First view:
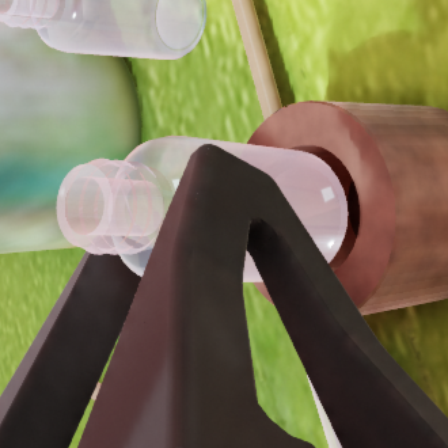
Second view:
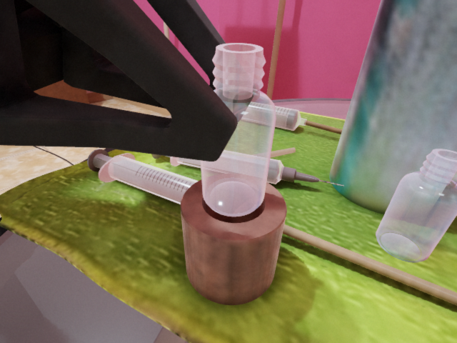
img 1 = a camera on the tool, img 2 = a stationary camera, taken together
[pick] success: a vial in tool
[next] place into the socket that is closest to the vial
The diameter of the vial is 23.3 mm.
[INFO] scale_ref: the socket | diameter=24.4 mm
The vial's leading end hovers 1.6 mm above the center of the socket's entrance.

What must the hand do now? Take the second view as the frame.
Tilt the vial's tail end 6° away from the camera, pivoting on its leading end. Move the vial 0.7 mm toward the camera. Then slide it straight in.
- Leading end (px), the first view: [300, 215]
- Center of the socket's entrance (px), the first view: [307, 211]
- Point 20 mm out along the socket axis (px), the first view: [229, 216]
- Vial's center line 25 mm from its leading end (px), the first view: [209, 211]
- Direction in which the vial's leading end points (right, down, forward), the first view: [0.61, 0.08, 0.79]
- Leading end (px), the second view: [233, 196]
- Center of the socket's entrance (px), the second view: [233, 200]
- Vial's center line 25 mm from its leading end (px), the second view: [235, 139]
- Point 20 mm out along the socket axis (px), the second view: [235, 154]
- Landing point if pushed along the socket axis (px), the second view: [233, 199]
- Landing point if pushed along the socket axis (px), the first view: [306, 215]
